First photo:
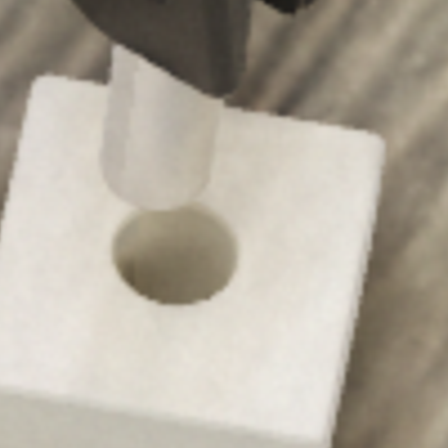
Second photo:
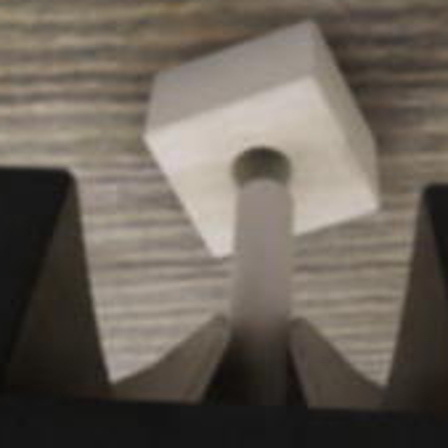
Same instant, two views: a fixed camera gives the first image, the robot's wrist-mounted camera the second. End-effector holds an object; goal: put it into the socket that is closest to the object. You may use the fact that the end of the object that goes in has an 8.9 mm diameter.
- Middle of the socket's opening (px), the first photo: x=175, y=249
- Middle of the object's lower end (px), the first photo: x=155, y=167
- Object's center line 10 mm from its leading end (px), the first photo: x=164, y=94
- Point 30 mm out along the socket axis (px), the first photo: x=199, y=25
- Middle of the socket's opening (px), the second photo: x=262, y=173
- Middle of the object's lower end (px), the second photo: x=264, y=198
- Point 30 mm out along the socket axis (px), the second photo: x=254, y=344
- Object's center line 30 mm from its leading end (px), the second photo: x=256, y=389
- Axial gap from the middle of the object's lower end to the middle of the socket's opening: 8.0 mm
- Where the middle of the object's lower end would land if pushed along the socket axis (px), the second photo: x=266, y=158
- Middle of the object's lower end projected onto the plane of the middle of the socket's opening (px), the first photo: x=149, y=225
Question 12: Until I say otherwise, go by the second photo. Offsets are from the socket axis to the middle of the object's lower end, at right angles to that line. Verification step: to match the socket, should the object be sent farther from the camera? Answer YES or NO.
YES
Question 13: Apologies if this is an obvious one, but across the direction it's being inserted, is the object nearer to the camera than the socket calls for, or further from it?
nearer
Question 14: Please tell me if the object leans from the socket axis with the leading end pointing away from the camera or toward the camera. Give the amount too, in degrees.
Toward, 1 deg
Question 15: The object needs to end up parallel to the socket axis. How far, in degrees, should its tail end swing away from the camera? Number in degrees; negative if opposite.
-1
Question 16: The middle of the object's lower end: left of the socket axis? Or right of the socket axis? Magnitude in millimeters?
Right, 0.6 mm
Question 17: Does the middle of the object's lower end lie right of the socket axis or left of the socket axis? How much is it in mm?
Right, 0.6 mm
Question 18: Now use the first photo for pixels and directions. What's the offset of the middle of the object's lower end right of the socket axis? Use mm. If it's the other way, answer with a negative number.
-2.2
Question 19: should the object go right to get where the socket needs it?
yes
